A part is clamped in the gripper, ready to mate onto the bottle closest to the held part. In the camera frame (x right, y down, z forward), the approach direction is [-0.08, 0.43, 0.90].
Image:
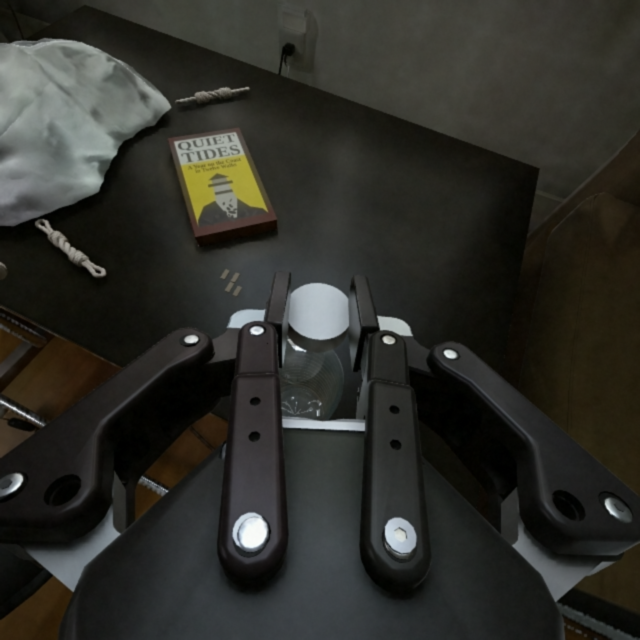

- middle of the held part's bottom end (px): (316, 324)
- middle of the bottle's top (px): (299, 352)
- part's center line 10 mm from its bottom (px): (318, 312)
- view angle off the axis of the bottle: 20°
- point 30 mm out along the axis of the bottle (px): (301, 328)
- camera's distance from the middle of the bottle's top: 16.5 cm
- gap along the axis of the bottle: 17.2 mm
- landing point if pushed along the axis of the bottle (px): (314, 338)
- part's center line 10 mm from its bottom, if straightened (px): (318, 314)
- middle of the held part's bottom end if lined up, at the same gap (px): (300, 339)
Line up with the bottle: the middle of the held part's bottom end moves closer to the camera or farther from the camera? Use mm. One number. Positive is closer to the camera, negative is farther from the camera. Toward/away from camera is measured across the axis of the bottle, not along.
8.7
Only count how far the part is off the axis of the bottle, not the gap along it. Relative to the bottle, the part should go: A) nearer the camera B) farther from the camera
A
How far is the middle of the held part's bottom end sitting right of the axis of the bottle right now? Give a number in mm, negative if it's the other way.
6.5
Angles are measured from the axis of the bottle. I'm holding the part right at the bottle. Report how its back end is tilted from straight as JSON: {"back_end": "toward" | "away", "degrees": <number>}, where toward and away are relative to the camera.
{"back_end": "away", "degrees": 7}
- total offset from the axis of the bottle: 10.9 mm
